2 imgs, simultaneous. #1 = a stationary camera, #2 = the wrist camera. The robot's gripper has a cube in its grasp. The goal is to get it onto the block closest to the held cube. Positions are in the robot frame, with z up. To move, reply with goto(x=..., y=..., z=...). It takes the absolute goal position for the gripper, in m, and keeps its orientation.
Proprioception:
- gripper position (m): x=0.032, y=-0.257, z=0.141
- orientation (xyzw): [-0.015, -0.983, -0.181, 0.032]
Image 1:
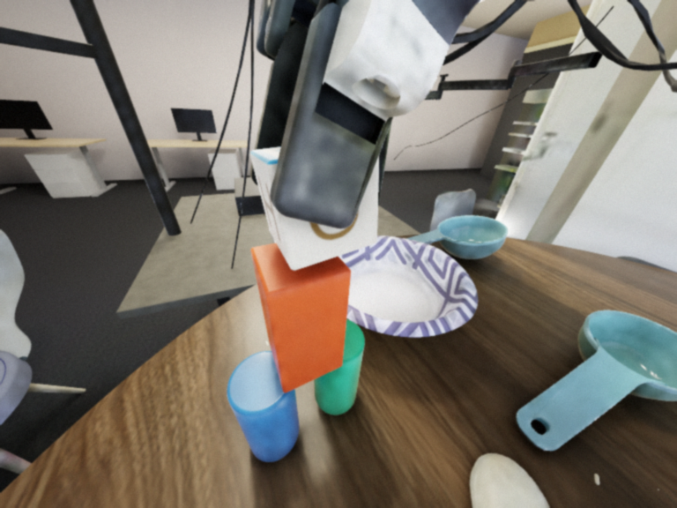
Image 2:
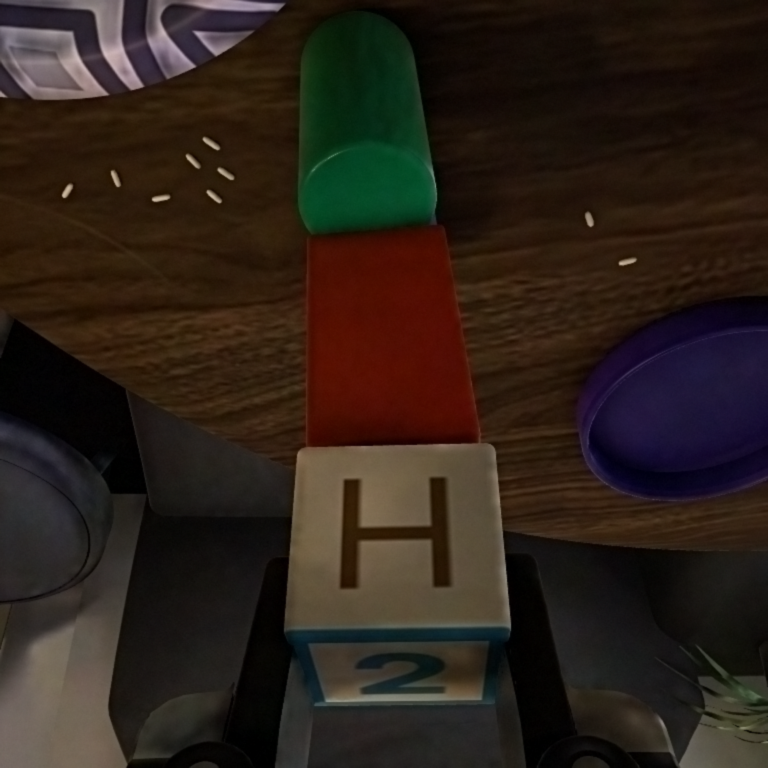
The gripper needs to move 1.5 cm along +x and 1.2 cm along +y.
goto(x=0.047, y=-0.245, z=0.141)
